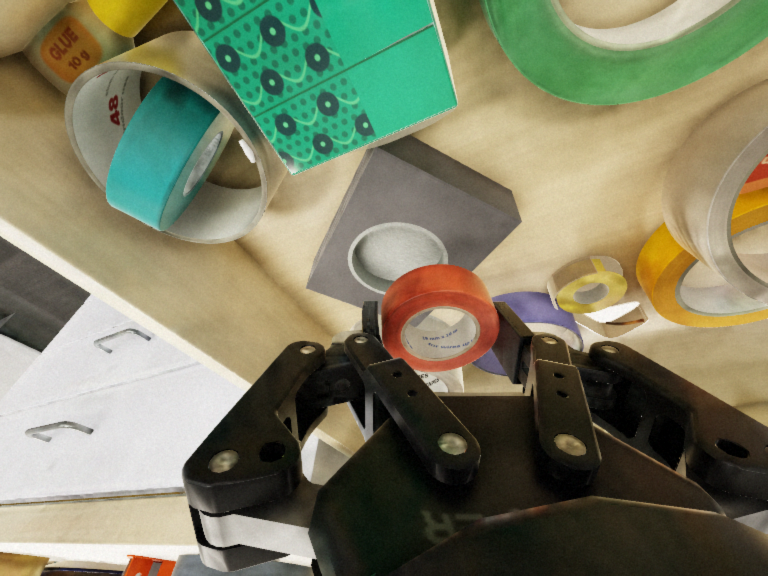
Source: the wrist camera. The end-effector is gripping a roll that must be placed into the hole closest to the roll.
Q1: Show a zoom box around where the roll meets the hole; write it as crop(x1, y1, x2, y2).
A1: crop(300, 130, 590, 420)
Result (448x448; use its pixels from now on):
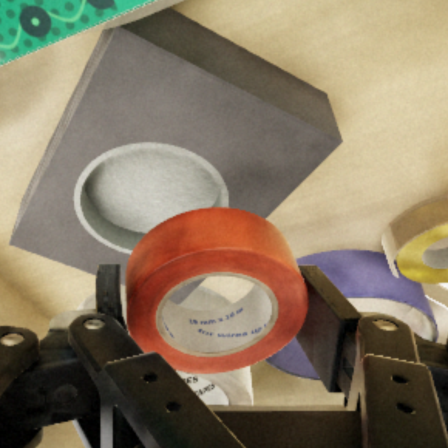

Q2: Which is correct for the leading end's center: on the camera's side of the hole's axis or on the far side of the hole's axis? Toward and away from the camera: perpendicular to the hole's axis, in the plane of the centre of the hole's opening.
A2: camera's side

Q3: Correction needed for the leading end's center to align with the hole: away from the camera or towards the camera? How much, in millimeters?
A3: away, 7 mm

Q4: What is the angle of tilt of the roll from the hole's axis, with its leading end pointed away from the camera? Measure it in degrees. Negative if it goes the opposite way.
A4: +8.4
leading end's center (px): (208, 274)
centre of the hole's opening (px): (150, 205)
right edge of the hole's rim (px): (222, 205)
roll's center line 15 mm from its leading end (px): (214, 308)
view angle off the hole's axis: 43.2°
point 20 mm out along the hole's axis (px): (148, 243)
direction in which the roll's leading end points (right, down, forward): [-0.01, -0.63, 0.78]

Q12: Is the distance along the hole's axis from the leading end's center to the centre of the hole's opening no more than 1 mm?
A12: no
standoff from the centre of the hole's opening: 39 mm
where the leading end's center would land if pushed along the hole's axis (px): (204, 192)
